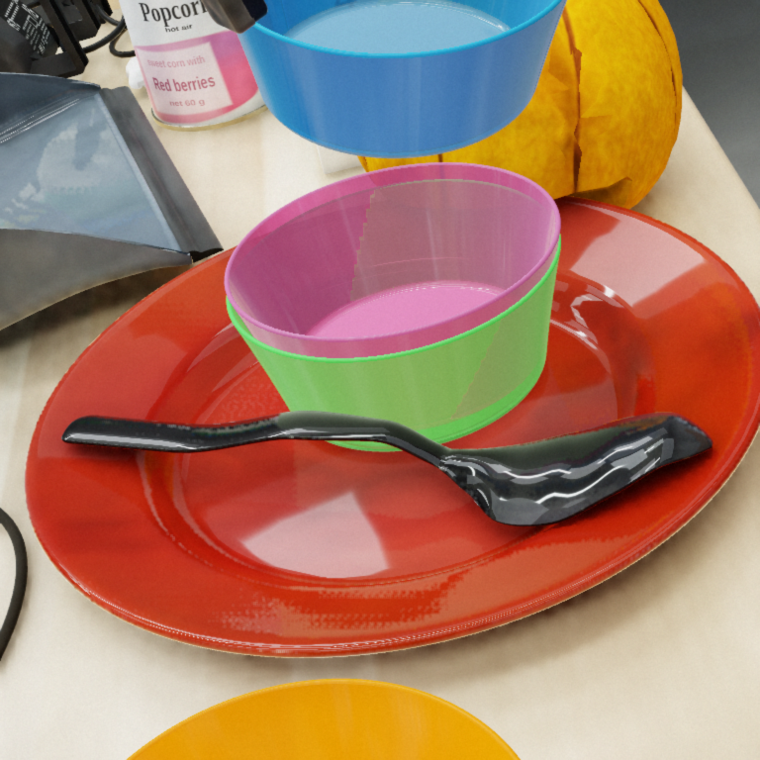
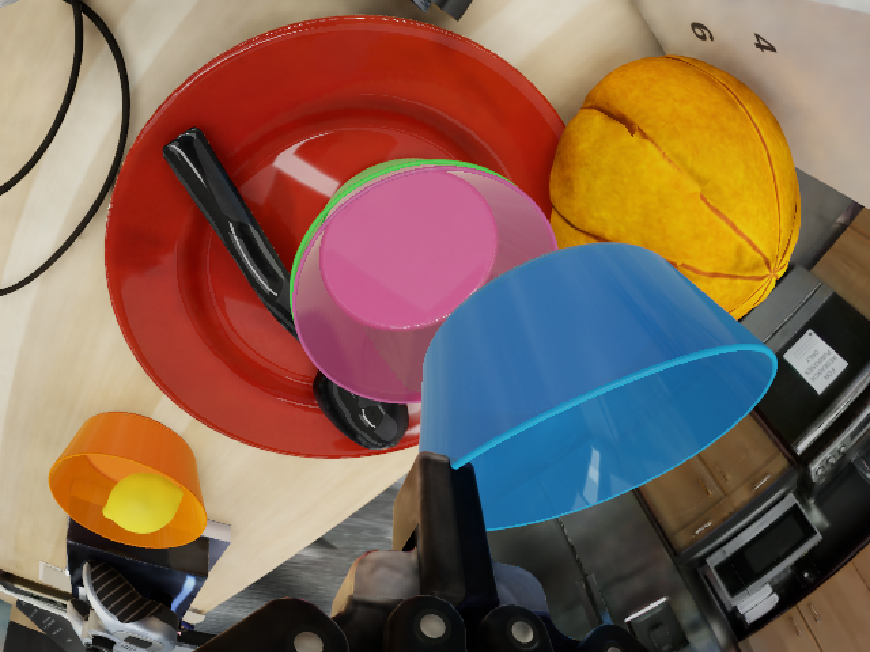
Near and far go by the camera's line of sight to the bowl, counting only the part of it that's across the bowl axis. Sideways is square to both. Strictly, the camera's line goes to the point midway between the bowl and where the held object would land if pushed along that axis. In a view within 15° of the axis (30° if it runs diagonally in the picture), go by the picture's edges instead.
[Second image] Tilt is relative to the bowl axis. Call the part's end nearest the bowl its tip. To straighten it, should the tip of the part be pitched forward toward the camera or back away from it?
The tip should be pitched back away from the camera.
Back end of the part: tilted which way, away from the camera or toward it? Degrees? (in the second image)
Away from the camera, 11.5°
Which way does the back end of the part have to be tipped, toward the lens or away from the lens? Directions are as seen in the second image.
Toward the lens
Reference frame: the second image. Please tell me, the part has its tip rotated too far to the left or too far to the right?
Too far to the right.
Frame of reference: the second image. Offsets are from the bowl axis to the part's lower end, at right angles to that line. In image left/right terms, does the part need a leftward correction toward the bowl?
Yes
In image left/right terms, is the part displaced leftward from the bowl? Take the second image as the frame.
No
